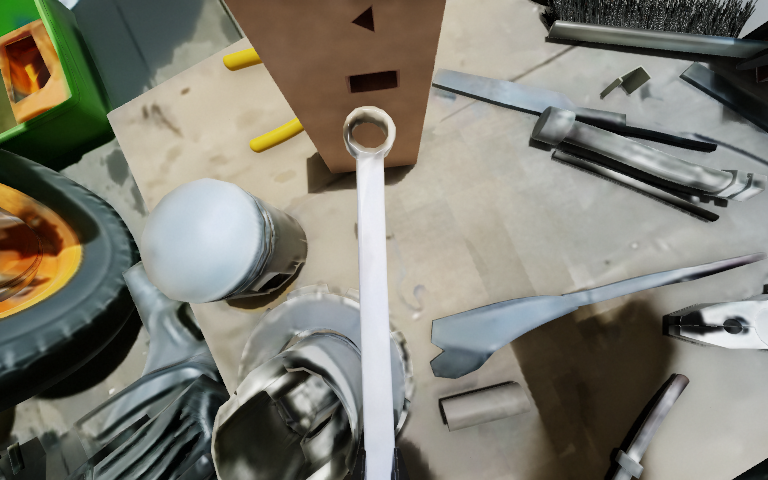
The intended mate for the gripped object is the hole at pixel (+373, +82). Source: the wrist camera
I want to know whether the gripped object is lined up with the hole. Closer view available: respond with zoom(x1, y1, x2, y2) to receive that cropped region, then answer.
zoom(170, 0, 520, 350)
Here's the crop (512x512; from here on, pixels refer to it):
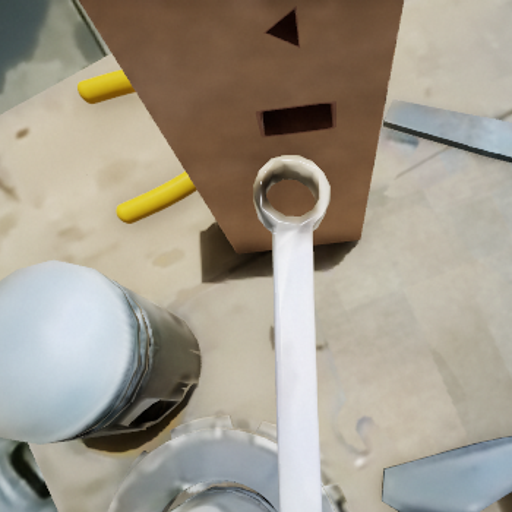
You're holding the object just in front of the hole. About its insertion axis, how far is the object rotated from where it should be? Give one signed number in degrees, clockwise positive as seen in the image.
+11°
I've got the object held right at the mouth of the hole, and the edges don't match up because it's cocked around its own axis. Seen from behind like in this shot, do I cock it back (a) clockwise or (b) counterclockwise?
b
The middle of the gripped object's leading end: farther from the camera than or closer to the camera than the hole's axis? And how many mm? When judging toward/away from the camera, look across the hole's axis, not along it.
closer, 13.7 mm
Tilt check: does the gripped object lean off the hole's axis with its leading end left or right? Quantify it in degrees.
right, 4°
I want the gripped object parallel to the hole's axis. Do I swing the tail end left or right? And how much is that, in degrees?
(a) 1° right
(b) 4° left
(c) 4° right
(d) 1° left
c
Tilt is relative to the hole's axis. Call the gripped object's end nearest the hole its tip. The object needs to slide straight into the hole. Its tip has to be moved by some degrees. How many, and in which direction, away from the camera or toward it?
3 degrees, away from the camera.
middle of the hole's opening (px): (297, 120)
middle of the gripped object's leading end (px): (290, 162)
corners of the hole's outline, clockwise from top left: (258, 111), (333, 102), (332, 128), (264, 136)
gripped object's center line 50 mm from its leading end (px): (297, 386)
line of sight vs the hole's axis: 48°
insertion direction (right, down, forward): [-0.10, -0.98, 0.15]
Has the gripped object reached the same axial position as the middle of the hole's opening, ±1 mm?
no
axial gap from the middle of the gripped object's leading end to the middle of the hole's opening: 22.5 mm
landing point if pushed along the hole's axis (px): (282, 75)
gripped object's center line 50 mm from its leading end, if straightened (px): (312, 385)
